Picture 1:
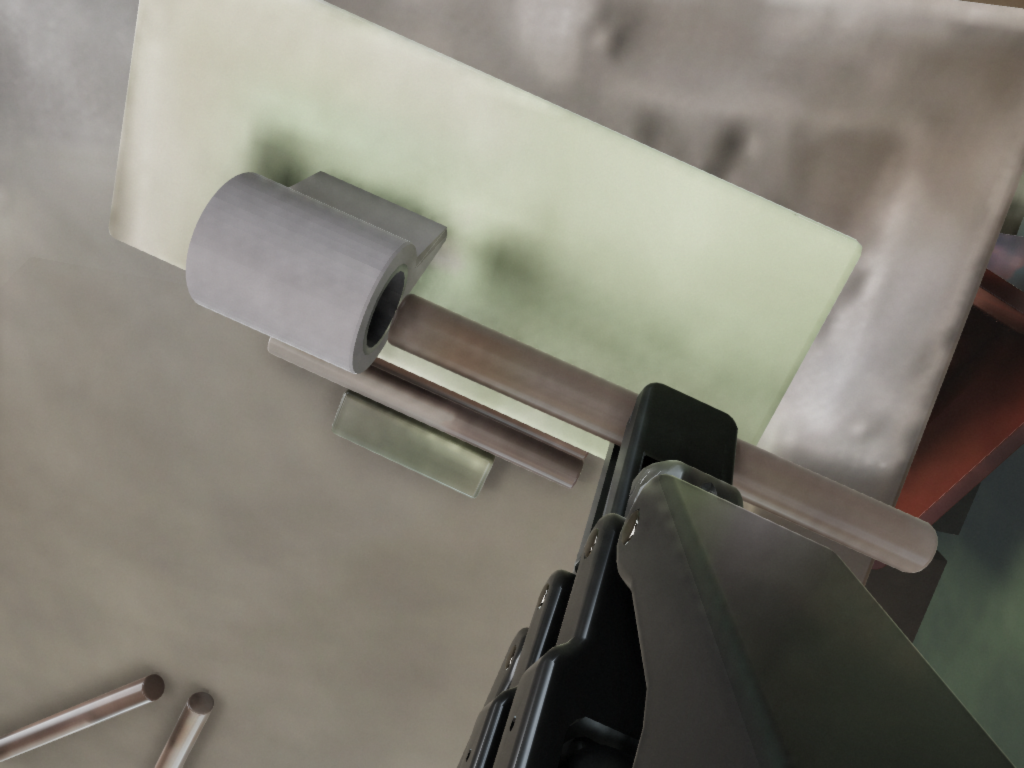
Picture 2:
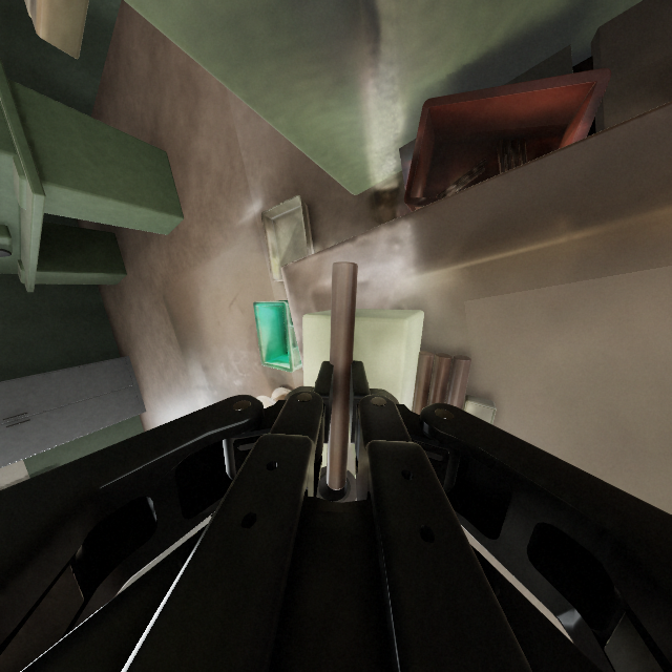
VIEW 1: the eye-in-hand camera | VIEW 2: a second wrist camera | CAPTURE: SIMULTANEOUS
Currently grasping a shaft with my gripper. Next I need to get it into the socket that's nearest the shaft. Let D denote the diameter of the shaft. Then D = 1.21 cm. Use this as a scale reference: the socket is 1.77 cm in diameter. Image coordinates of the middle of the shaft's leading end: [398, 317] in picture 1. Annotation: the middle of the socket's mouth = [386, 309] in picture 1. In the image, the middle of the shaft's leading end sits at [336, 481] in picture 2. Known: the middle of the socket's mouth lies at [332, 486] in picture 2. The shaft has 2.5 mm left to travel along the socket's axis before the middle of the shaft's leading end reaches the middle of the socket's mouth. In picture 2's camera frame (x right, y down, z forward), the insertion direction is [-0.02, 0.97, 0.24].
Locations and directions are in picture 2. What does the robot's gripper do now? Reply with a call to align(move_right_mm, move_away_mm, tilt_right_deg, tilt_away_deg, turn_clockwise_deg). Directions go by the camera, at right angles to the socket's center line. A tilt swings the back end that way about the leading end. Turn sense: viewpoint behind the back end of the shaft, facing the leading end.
align(-1.9, -1.1, -1, -1, 0)
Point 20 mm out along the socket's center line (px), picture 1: [471, 347]
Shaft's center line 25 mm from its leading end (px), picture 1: [503, 364]
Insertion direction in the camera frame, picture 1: [-0.91, -0.41, 0.01]
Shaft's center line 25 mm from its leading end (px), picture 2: [337, 445]
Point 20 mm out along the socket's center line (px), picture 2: [333, 458]
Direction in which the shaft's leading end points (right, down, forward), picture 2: [-0.03, 0.98, 0.22]
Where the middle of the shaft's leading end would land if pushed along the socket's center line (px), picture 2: [336, 484]
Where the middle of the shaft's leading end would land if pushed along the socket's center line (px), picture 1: [387, 312]

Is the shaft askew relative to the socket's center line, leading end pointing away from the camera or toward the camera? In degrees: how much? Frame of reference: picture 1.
Toward, 1°

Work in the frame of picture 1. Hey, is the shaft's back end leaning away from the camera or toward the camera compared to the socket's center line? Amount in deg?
Away, 1°
